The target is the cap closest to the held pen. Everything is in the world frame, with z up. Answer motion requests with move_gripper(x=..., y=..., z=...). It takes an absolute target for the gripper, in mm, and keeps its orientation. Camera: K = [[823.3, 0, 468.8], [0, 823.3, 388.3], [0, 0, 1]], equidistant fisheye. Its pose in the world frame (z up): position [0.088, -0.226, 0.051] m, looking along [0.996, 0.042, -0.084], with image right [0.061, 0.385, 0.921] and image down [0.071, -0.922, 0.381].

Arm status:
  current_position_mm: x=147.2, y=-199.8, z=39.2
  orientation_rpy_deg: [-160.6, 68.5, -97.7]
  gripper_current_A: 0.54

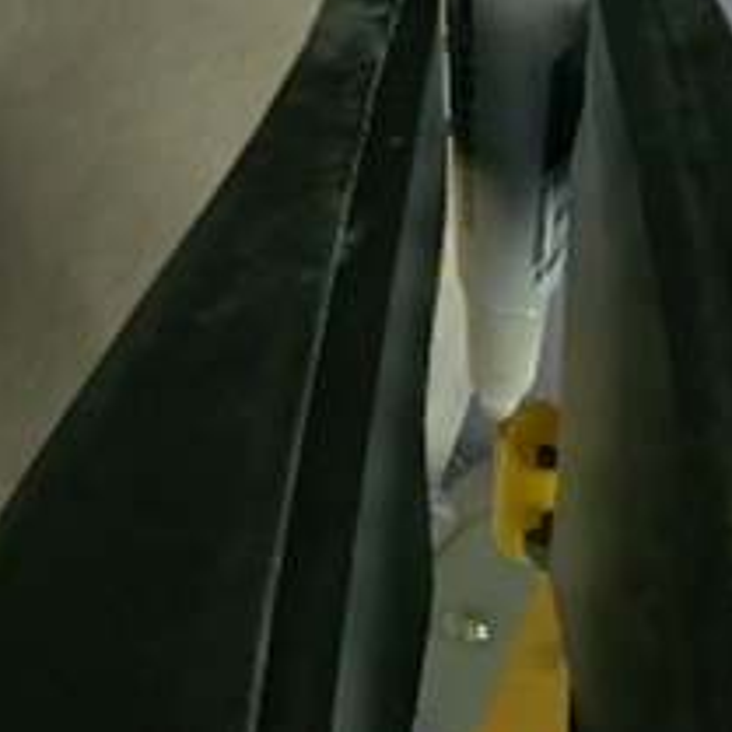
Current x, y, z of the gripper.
x=147.2, y=-199.8, z=39.2
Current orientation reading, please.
[-160.6, 68.5, -97.7]
